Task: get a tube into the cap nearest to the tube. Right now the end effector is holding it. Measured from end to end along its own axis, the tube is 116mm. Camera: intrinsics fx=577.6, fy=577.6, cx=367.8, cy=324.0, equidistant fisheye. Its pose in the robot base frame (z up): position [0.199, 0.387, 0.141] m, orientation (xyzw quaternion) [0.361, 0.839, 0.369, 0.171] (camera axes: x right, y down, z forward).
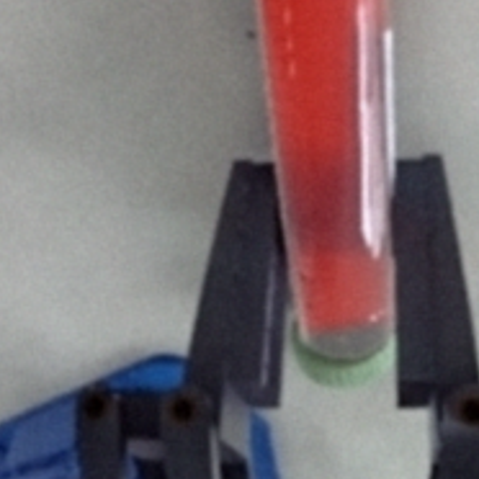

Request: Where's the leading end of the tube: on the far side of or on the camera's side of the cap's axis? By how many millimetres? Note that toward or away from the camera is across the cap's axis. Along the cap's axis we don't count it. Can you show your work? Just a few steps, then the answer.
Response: Leading end at [347, 325], cap at [342, 327]
Gap along the axis ≈ 15.6 mm
Pushed straight in, it lands at [354, 360]
Its miss has a component of 35.2 px towards the camera
Scale that way ≈ 2.36 px/mm
Offset = 35.2 / 2.36 = 14.9 mm
=> 14.9 mm to the camera's side

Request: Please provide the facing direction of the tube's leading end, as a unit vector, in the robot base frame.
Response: [0.70, 0.70, 0.11]

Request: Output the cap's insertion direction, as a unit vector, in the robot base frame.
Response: [0.65, 0.76, 0.02]

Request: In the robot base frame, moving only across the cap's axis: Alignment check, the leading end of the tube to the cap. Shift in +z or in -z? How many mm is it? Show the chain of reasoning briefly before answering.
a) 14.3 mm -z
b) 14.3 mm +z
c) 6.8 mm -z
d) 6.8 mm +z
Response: Move right ≈ -1.7 mm, along [-0.74, 0.65, -0.19]
Move away from the camera ≈ 14.9 mm, along [0.16, -0.11, -0.98]
z: -1.7 × -0.19 + 14.9 × -0.98 = -14.3 mm
=> a

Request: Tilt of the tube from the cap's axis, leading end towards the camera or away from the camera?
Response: towards

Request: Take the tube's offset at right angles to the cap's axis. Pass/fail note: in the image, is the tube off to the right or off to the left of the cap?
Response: Off to the right
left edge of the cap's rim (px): [299, 336]
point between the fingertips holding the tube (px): [339, 189]
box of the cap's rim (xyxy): [299, 297, 384, 360]
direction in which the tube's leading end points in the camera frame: [0.04, 0.75, 0.66]
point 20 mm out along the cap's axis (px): [332, 281]
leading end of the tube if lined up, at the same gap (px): [334, 292]
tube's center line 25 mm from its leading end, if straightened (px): [334, 259]
